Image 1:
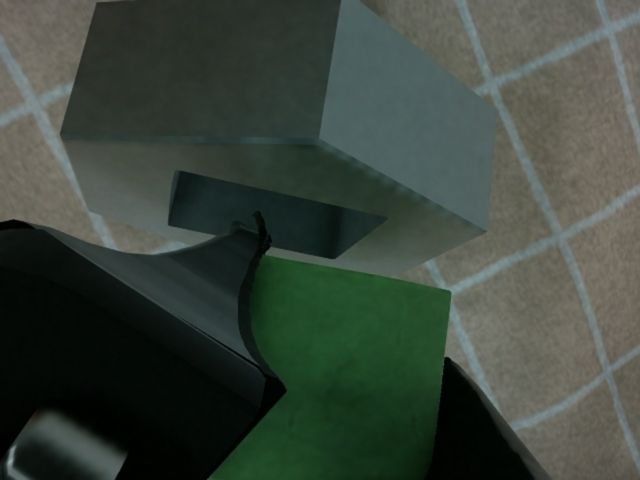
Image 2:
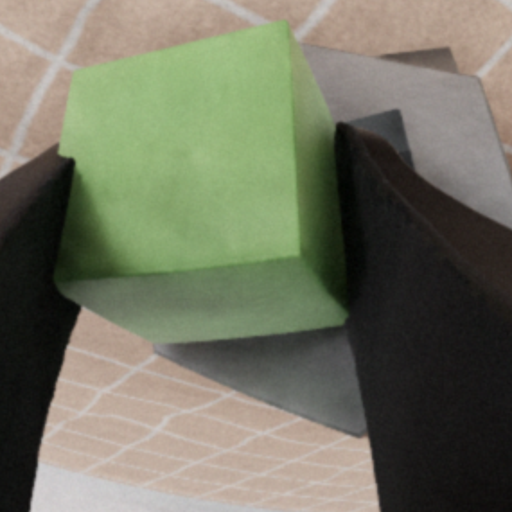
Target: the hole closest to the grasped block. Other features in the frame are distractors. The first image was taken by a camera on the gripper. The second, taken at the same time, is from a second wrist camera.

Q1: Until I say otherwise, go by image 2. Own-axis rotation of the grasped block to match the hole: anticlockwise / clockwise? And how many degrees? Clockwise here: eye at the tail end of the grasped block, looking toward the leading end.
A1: anticlockwise, 3°
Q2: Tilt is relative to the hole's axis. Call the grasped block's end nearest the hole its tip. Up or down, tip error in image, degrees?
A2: Down 4°
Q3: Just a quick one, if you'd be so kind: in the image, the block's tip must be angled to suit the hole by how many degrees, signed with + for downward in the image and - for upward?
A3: -4°
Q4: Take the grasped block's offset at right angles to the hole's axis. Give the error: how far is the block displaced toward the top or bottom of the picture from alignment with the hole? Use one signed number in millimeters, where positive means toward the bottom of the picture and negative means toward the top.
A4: +6.4 mm
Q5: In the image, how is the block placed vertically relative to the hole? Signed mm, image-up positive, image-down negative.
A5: -6.4 mm
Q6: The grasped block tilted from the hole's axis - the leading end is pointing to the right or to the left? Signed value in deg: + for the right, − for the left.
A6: 1
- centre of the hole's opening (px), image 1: (266, 221)
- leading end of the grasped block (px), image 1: (323, 275)
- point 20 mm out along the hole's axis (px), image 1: (247, 326)
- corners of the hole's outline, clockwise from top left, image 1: (171, 168), (390, 217), (334, 259), (167, 225)
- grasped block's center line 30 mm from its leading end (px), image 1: (297, 446)
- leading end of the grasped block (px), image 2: (251, 242)
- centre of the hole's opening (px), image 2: (322, 217)
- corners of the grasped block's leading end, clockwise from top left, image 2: (163, 171), (342, 138), (362, 324), (155, 345)
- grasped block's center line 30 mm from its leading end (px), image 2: (176, 163)
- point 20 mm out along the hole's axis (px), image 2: (295, 178)
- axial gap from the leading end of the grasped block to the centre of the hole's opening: 9.2 mm
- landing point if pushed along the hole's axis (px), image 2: (266, 255)
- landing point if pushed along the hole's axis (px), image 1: (330, 227)
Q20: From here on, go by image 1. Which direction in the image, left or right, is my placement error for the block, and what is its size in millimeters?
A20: Right, 11.9 mm
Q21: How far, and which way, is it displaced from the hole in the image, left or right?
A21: 11.9 mm right
